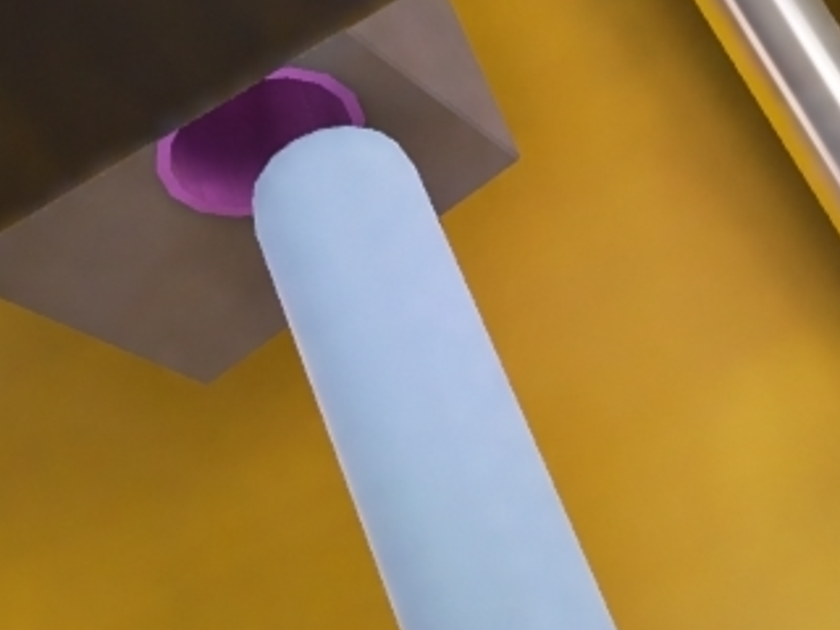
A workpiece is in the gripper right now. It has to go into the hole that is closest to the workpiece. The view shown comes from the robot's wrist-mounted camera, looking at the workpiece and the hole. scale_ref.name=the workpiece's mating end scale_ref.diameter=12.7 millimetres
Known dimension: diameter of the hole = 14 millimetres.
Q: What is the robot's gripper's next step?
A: Tilt the workpiece's back end 3 degrees towards the camera, pivoting on its leading end. Shift the workpiece 3.8 mm left. Then slide it straight in.
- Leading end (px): [325, 172]
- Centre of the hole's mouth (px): [262, 145]
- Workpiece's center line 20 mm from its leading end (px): [414, 394]
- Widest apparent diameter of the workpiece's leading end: 158 px
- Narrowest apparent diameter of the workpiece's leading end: 93 px
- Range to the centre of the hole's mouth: 12.8 cm
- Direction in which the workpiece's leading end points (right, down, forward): [-0.36, -0.81, 0.46]
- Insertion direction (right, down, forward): [-0.33, -0.79, 0.51]
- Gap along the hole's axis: 4.3 mm
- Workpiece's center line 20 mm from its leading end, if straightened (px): [405, 388]
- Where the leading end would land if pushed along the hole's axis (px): [310, 131]
